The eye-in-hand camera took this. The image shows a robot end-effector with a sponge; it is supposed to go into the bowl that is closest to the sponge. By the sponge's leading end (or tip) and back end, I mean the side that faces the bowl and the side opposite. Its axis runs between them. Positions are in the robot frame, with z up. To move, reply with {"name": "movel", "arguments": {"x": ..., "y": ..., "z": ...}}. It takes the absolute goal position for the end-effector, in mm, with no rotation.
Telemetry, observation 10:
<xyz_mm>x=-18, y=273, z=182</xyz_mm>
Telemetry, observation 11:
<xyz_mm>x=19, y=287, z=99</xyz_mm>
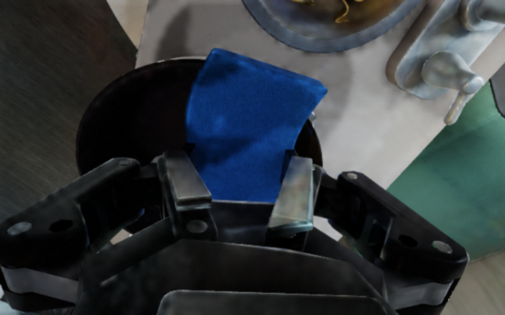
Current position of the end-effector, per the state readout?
x=19, y=287, z=99

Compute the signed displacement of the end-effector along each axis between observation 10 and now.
x=37, y=14, z=-83

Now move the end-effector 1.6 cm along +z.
{"name": "movel", "arguments": {"x": 19, "y": 287, "z": 115}}

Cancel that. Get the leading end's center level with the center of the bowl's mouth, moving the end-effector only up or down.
{"name": "movel", "arguments": {"x": 19, "y": 287, "z": 93}}
